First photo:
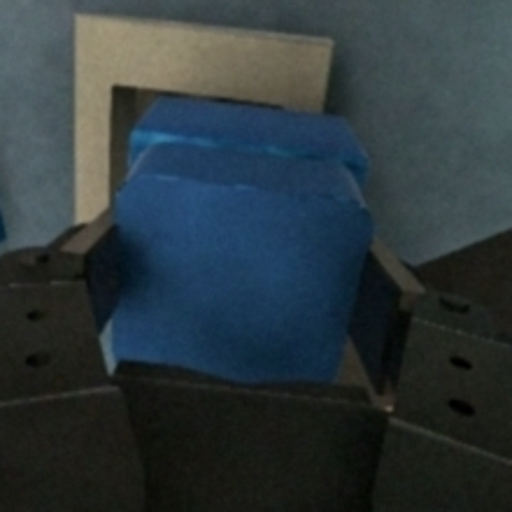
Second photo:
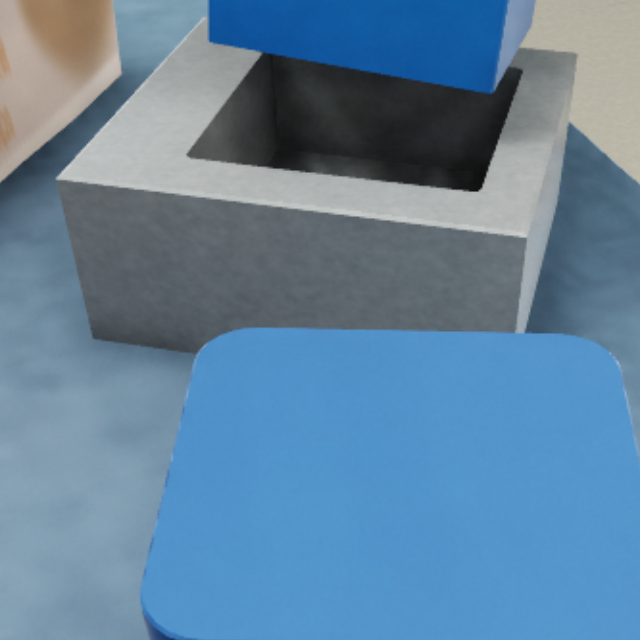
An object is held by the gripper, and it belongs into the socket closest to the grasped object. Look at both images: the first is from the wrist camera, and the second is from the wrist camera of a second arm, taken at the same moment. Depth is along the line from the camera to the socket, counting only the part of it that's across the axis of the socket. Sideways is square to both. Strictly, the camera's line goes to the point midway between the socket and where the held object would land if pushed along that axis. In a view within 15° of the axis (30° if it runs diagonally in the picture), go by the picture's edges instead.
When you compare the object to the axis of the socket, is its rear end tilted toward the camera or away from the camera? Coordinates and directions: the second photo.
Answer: Away
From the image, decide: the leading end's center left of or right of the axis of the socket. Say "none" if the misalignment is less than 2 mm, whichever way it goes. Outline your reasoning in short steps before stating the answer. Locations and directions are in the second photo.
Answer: Leading end at (381, 32), socket at (364, 110)
Gap along the axis ≈ 9.1 mm
Pushed straight in, it lands at (380, 72)
Its miss has a component of 16.5 px right
Scale that way ≈ 4.22 px/mm
Offset = 16.5 / 4.22 = 3.9 mm
Answer: Right
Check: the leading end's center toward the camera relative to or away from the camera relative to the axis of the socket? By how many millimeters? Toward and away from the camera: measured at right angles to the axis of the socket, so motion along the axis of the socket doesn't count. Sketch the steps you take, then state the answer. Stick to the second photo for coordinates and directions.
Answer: The second photo: leading end at (381, 32), socket at (364, 110)
The first photo: leading end at (240, 192), socket at (189, 177)
Let g be the gap along the axis, d the offset away from the second photo's camera, and s the offset to the right in the second photo
s ≈ 3.9 mm
In the second photo it looks 16.6 mm out along the axis: 0.92 g + 0.39 d = 16.6
In the first photo it looks -7.0 mm out along the axis: 0.4 g - 0.64 d + 0.66 s = -7.0
Solving: g = 9.3 mm, d = 20.7 mm
Answer: Away, 20.7 mm
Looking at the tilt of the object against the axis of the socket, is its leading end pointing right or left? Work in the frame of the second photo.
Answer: Left
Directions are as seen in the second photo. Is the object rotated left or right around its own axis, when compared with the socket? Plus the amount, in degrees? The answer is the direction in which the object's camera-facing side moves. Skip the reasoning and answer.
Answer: Left, 1°
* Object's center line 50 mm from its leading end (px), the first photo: (235, 274)
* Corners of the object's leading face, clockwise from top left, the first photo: (156, 94), (346, 116), (313, 277), (148, 257)
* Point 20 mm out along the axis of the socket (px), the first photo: (175, 196)
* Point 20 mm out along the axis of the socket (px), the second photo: (363, 16)
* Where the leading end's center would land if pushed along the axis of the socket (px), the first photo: (244, 183)
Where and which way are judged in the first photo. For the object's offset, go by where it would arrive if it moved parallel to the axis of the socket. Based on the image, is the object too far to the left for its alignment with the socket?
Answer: No
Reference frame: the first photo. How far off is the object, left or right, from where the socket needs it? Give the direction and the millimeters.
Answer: 19.0 mm right
